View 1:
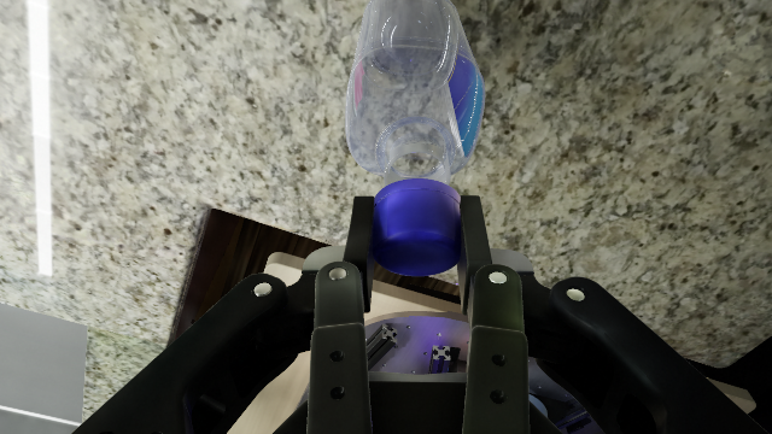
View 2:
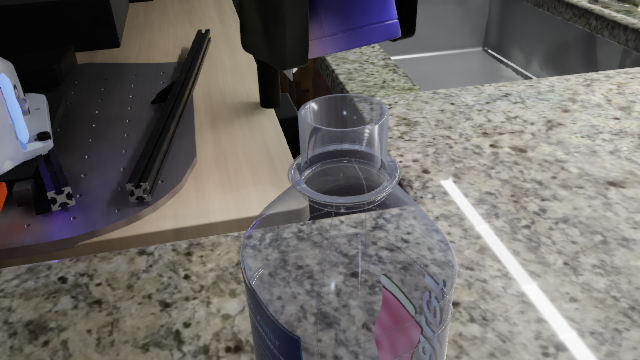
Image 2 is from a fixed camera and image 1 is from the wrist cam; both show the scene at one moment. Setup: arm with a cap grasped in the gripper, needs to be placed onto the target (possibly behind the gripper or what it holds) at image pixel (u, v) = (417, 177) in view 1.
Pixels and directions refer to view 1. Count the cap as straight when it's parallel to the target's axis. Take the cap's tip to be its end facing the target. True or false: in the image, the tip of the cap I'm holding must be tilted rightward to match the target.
False
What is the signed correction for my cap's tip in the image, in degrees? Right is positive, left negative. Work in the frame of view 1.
-2°
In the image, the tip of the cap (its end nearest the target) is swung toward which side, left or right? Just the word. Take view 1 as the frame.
right
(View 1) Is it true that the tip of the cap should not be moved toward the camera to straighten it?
Yes
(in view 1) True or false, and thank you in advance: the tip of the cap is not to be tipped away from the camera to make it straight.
False
